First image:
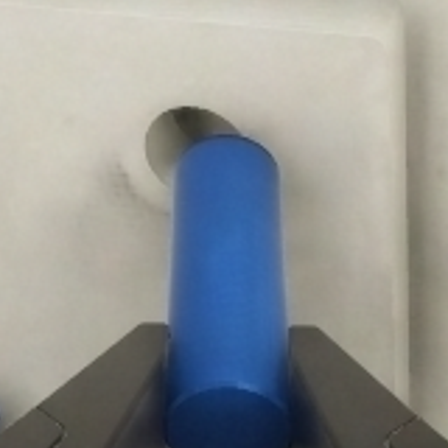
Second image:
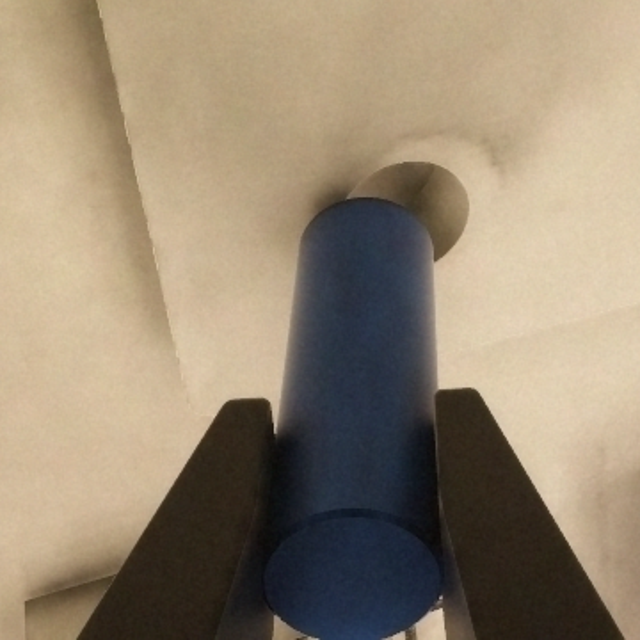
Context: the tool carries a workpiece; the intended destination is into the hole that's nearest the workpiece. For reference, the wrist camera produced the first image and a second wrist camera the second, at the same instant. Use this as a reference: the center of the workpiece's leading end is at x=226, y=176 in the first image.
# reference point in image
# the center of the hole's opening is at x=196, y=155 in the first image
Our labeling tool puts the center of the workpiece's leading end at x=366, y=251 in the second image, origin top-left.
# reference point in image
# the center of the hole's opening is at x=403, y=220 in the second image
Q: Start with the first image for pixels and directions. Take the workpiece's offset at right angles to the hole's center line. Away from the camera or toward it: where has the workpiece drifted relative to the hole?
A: Toward it

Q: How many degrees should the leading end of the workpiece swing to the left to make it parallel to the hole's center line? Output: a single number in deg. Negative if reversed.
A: -15.3

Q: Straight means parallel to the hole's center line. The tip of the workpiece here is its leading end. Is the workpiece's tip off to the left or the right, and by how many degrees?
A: The left, 15.3°
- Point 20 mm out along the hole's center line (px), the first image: x=158, y=232
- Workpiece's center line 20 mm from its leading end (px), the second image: x=361, y=359
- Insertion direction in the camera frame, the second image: [-0.31, -0.47, 0.82]
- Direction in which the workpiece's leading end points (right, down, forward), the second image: [-0.05, -0.44, 0.89]
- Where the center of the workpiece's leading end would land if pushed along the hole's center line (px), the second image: x=357, y=230
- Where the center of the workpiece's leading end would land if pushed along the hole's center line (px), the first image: x=233, y=160

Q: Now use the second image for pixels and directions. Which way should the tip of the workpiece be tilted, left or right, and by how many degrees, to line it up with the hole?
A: Left, 13.5 degrees
